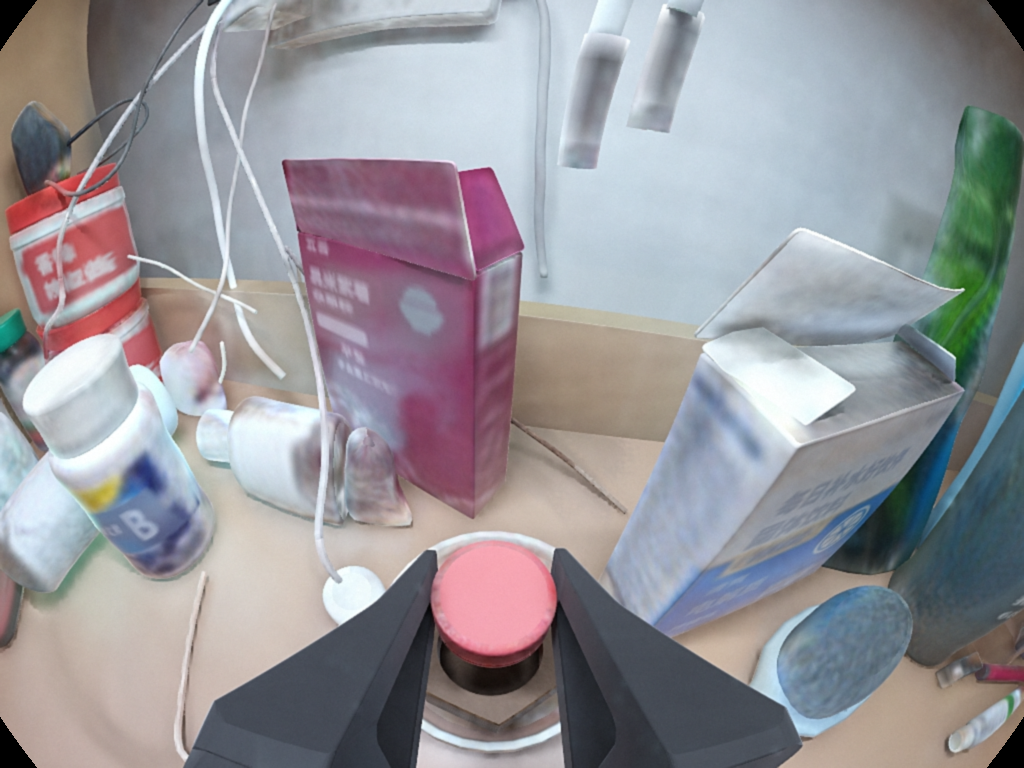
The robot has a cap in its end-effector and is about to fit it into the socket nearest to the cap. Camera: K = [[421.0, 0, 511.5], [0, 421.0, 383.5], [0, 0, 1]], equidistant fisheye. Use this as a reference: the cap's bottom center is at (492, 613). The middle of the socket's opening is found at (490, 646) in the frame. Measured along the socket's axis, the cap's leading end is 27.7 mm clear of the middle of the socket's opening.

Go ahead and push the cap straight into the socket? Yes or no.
No. Swing the cap's rear end 6° to the far side, pivoting on its bottom. Move the cap 2 mm to the near side. Then slide it straight in.
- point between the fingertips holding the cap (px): (494, 566)
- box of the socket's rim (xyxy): [437, 600, 543, 695]
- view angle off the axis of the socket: 17°
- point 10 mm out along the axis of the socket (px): (490, 637)
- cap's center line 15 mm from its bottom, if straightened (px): (494, 591)
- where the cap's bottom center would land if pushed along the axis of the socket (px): (490, 642)
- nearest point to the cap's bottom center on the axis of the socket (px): (492, 618)
